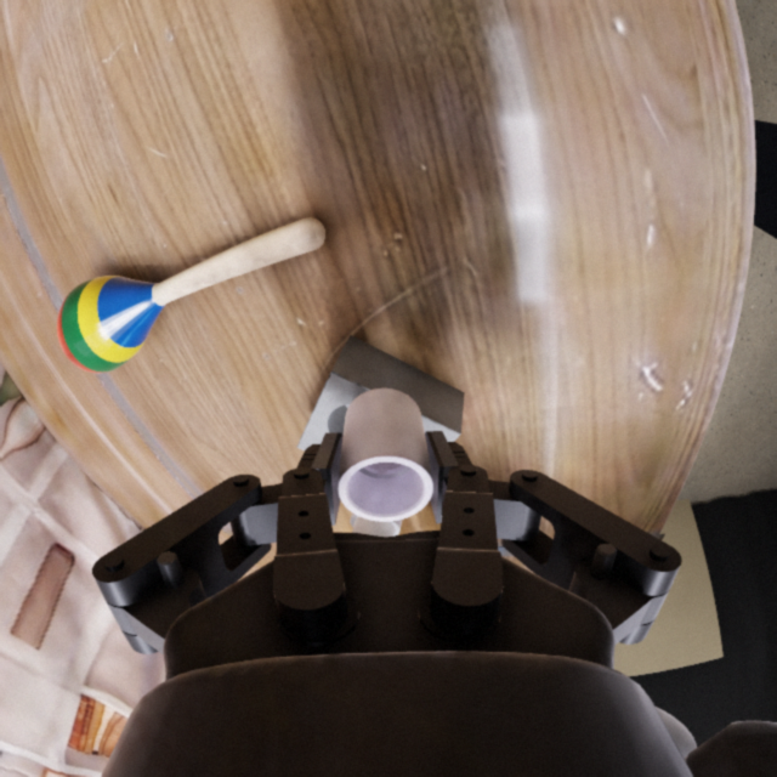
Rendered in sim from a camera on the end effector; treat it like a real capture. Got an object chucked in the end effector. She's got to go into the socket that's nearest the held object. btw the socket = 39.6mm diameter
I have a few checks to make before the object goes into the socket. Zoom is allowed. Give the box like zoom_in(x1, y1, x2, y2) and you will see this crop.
zoom_in(210, 260, 550, 600)
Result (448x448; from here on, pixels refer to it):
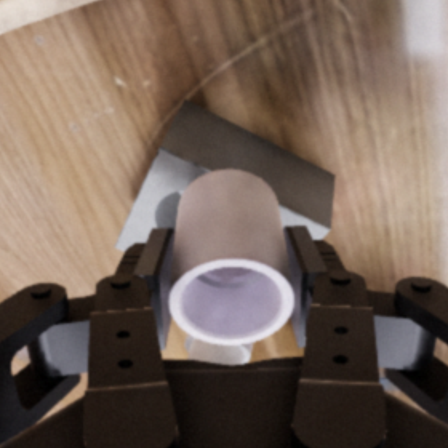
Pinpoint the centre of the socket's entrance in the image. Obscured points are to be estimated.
(202, 227)
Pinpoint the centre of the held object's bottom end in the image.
(228, 211)
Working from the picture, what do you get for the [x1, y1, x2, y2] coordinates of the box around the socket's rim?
[155, 190, 250, 259]
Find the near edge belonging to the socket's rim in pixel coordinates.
(212, 193)
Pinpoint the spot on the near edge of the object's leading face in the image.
(240, 169)
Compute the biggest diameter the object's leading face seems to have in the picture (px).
100 px
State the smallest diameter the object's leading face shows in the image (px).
81 px
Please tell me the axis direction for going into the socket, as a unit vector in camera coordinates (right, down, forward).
[0.20, -0.63, 0.75]
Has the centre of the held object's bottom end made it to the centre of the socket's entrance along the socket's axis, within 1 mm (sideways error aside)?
no
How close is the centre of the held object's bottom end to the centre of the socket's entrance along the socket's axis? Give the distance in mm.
15.6 mm
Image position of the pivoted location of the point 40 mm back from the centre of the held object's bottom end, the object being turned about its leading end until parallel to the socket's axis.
(199, 308)
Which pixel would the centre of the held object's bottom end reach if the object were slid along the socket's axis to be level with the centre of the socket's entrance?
(237, 181)
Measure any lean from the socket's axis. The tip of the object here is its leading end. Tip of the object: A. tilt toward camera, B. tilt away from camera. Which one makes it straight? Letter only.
A
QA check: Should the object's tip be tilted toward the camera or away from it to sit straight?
The tip should be tilted 13° toward the camera.
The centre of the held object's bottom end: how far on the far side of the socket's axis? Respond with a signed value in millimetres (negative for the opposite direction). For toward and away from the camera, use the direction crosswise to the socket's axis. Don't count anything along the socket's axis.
-29.4
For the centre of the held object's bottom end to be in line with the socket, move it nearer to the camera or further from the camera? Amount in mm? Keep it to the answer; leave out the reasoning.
further, 29.4 mm
